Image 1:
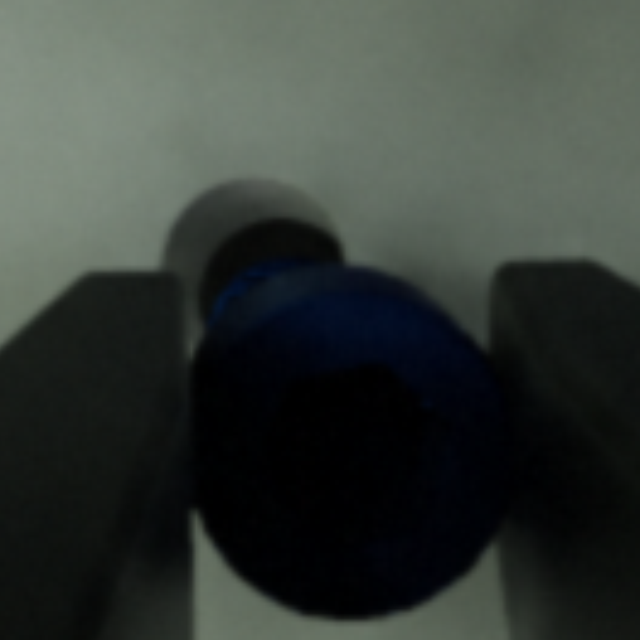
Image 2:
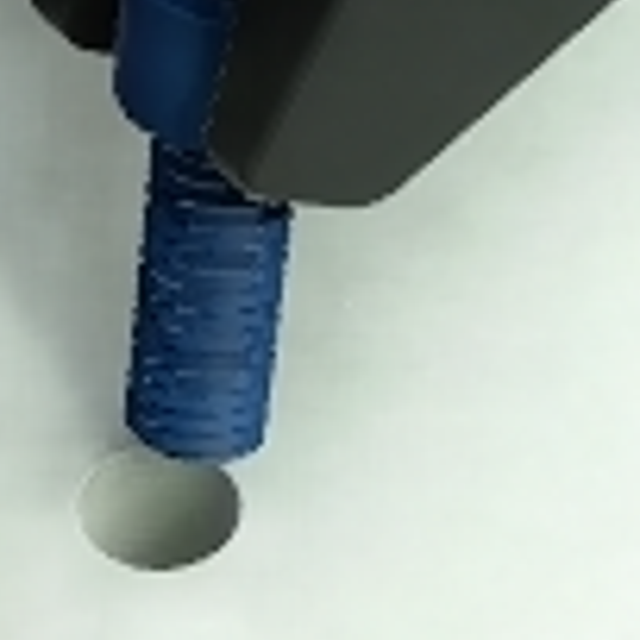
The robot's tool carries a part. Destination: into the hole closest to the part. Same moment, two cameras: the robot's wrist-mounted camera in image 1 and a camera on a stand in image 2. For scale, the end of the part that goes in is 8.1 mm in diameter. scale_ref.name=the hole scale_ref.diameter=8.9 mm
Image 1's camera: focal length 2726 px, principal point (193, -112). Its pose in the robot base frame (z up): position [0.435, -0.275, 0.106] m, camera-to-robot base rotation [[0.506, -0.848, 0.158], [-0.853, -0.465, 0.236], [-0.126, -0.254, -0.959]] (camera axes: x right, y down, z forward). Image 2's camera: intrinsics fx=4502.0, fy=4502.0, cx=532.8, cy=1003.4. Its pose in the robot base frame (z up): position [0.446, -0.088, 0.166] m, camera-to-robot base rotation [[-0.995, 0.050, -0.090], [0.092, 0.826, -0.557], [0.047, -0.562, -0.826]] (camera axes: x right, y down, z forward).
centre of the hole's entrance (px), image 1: (253, 269)
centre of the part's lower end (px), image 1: (288, 339)
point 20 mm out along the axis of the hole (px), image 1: (204, 212)
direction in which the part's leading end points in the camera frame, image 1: [-0.05, 0.01, 1.00]
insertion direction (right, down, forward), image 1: [0.13, 0.25, 0.96]
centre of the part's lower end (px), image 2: (194, 427)
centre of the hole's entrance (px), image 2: (159, 506)
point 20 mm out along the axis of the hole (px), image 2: (150, 258)
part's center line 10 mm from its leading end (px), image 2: (211, 273)
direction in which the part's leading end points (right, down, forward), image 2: [-0.14, 0.77, 0.62]
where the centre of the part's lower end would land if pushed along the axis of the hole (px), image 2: (194, 456)
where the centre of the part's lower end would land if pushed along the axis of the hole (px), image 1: (293, 344)
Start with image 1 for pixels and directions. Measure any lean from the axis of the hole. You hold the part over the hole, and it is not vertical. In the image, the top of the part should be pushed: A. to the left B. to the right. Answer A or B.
A
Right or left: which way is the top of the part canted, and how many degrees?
Right, 10 degrees
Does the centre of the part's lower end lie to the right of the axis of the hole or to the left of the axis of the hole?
right
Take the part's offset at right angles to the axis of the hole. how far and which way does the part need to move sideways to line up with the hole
1.9 mm left
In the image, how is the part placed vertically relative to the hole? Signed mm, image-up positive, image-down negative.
-3.7 mm
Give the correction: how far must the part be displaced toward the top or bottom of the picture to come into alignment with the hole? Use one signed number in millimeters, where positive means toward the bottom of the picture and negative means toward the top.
-3.7 mm
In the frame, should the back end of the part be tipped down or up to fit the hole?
up
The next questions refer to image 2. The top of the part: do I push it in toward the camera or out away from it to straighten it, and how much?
In toward the camera, 16 degrees
